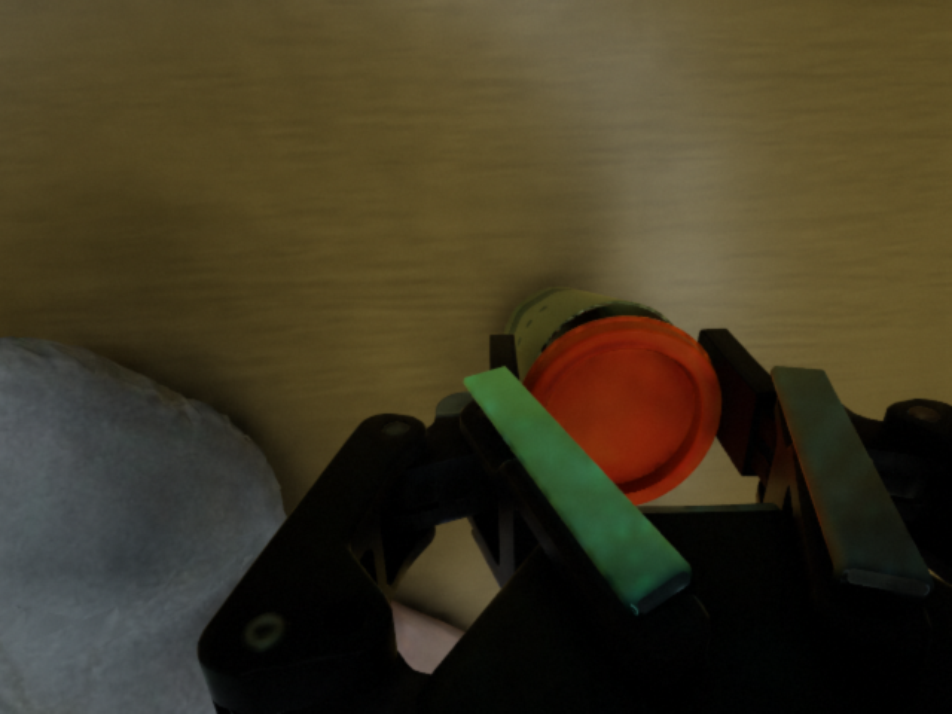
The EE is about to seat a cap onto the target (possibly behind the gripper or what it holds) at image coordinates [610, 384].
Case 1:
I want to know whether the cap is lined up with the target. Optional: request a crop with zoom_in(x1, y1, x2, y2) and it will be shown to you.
zoom_in(370, 180, 760, 570)
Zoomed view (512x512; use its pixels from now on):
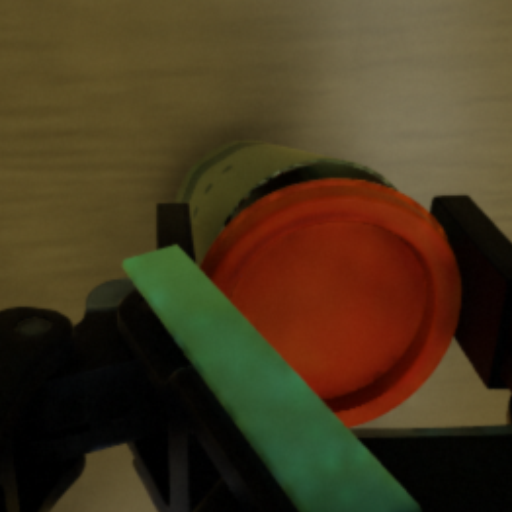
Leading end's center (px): (322, 304)
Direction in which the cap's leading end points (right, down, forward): [-0.02, -0.37, 0.93]
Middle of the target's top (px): (316, 269)
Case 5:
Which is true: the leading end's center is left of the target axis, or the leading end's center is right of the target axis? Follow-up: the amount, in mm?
1.4 mm left
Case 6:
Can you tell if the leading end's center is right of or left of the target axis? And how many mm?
1.4 mm left
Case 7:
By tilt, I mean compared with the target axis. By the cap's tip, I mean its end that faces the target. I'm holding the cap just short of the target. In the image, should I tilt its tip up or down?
Down
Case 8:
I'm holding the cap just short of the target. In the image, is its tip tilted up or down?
Up
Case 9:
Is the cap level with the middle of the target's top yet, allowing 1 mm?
No
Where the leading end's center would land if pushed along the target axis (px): (308, 289)
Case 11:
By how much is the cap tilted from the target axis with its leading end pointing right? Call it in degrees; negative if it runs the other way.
5
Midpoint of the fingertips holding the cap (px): (305, 236)
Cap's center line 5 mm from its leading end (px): (328, 316)
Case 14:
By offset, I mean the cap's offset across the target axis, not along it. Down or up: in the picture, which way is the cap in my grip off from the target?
down
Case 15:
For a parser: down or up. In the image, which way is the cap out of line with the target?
down
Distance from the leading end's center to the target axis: 4.6 mm
